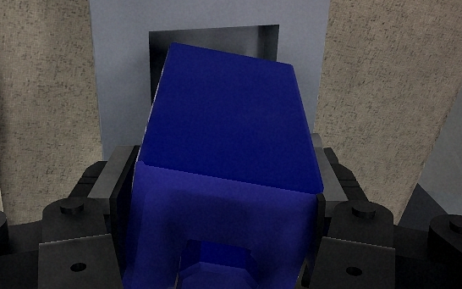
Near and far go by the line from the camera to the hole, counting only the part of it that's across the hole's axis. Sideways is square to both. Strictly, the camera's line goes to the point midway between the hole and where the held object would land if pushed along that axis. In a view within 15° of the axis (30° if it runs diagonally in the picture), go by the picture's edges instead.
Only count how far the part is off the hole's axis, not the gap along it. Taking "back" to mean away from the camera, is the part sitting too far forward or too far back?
too far back
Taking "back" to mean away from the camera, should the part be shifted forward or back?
forward
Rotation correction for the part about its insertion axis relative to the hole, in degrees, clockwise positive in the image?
-9
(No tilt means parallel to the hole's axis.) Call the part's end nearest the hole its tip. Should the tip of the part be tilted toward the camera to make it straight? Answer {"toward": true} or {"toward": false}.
{"toward": true}
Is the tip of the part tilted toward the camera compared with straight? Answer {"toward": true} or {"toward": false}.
{"toward": false}
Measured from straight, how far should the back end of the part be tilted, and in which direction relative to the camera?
7°, away from the camera
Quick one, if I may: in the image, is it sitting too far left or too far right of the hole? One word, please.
left
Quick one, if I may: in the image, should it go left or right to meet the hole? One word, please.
right
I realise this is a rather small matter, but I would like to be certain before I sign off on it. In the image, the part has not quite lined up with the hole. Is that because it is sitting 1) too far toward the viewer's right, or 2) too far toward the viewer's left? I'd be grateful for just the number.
2
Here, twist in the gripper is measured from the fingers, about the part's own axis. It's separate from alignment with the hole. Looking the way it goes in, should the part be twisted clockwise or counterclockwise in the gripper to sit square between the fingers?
It should be twisted counterclockwise in the gripper.
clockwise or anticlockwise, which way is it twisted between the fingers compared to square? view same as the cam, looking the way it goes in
clockwise
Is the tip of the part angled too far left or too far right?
Too far right
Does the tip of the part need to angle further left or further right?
Further left
